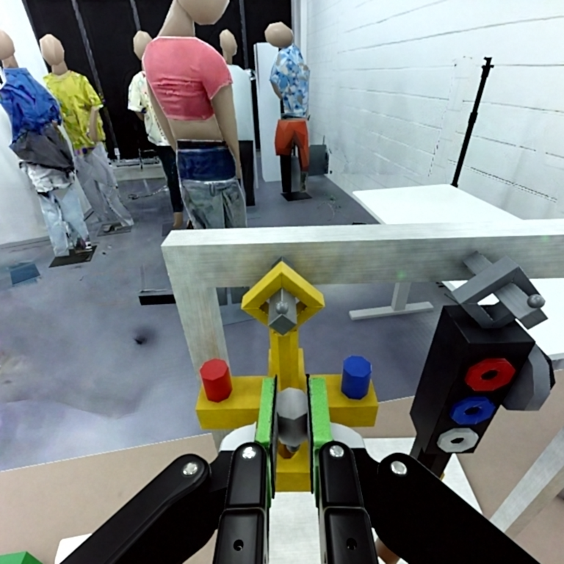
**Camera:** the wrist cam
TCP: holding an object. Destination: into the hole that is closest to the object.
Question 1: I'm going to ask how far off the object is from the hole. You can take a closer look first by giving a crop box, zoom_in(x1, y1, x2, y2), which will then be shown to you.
zoom_in(250, 400, 350, 500)
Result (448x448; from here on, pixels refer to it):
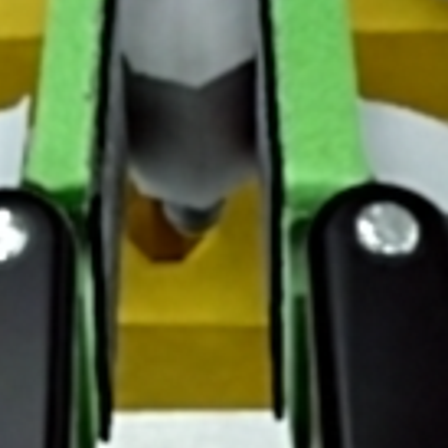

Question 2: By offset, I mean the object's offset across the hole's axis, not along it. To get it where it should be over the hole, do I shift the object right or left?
left

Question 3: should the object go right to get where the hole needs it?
no

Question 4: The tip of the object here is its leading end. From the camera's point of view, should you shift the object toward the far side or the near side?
The far side

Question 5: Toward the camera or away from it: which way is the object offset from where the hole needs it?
Toward

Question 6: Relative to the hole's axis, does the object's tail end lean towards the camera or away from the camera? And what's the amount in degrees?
Away, 1 degree

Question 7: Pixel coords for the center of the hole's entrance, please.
(166, 216)

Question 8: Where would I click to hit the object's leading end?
(195, 223)

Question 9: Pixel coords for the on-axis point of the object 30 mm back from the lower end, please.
(188, 59)

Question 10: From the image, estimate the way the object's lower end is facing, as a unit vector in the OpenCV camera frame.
[0.04, 0.84, 0.53]

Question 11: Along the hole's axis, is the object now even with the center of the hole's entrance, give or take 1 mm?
No

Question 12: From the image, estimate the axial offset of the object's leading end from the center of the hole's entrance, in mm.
3 mm

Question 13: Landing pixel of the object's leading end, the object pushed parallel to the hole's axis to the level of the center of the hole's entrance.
(195, 238)
